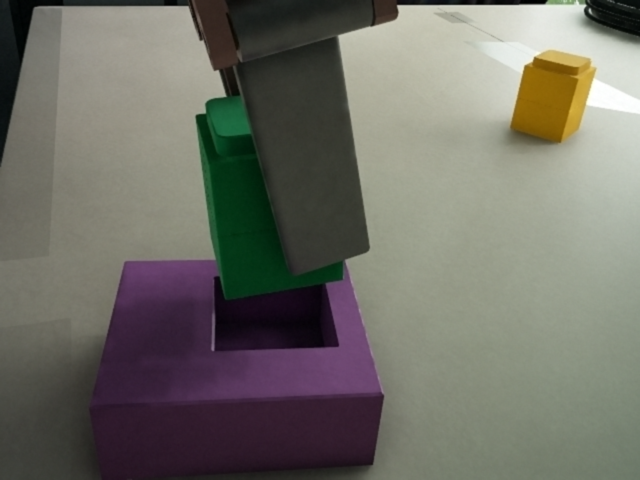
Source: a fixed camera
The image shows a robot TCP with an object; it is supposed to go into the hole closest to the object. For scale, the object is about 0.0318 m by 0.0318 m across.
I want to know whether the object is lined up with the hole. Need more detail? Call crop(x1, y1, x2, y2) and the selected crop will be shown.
crop(160, 110, 410, 360)
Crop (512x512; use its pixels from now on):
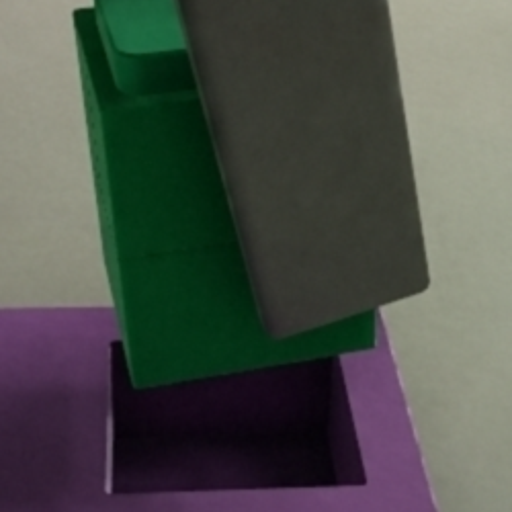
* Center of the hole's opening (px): (230, 408)
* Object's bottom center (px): (233, 302)
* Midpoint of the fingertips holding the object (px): (298, 209)
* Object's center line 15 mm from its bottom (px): (227, 207)
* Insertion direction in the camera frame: [-0.06, 0.85, 0.53]
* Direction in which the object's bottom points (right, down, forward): [0.02, 0.84, 0.54]
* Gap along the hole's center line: 13.4 mm
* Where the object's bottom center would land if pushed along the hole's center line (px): (230, 380)

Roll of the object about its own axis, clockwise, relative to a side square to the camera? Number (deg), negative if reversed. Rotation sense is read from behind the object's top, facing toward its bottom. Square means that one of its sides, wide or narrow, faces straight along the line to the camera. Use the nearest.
-9

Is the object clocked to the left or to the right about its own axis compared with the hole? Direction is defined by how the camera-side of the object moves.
Right

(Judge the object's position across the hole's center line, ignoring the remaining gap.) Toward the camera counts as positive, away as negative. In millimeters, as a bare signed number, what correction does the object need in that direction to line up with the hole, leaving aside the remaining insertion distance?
6.4

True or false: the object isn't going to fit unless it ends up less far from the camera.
True
